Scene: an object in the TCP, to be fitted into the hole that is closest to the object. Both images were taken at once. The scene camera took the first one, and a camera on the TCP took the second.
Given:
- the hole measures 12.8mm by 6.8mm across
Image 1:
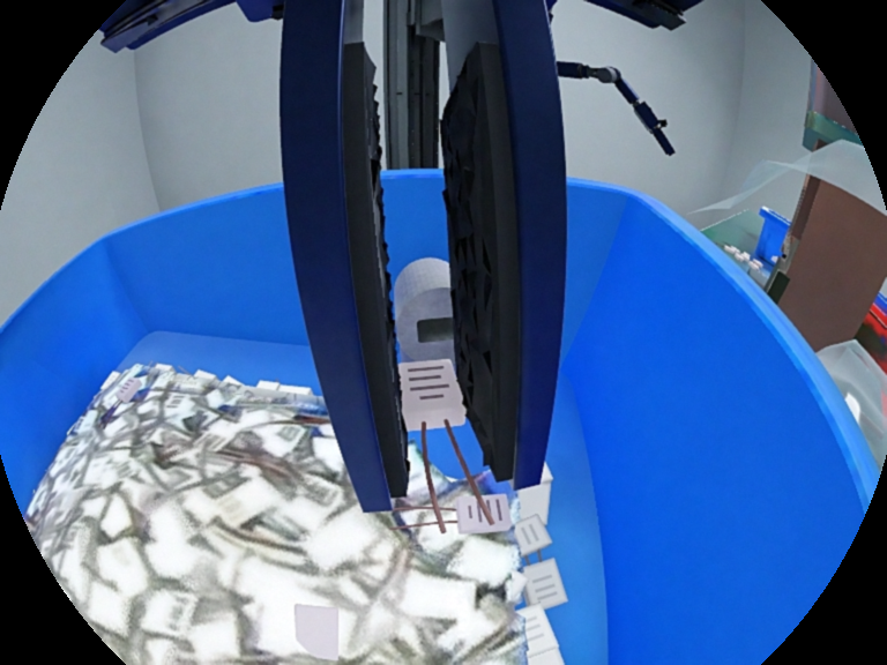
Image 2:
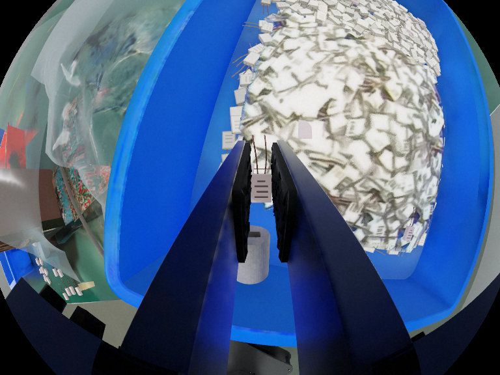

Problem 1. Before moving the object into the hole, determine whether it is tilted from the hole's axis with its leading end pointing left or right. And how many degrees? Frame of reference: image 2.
0 degrees

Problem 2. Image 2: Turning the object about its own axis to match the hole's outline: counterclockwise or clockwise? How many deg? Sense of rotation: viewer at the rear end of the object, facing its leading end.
1 degree counterclockwise

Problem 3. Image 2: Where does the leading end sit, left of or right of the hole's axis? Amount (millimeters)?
6.6 mm right

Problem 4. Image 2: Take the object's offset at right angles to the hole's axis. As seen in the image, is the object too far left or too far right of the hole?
Too far right

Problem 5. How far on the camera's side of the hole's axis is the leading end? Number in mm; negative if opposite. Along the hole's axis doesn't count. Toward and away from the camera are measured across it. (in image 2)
2.8

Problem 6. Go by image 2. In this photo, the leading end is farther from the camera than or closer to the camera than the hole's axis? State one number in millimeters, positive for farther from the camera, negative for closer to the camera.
-2.8
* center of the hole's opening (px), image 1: (441, 329)
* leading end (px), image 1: (424, 369)
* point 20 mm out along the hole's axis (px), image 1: (456, 373)
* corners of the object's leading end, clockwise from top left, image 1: (397, 361), (450, 357), (450, 375), (398, 380)
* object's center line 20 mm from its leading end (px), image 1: (439, 445)
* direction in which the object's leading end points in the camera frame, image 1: [-0.16, -0.48, 0.86]
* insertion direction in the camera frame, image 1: [-0.16, -0.46, 0.87]
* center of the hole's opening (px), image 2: (249, 234)
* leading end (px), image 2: (261, 201)
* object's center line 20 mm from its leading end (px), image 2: (261, 163)
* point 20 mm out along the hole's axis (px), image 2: (248, 201)
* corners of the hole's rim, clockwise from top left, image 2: (238, 231), (260, 231), (260, 237), (237, 237)
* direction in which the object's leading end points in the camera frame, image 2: [0.02, 0.97, 0.23]
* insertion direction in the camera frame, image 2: [0.01, 0.97, 0.25]
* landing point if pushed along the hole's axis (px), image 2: (261, 236)
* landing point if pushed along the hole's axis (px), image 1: (415, 323)
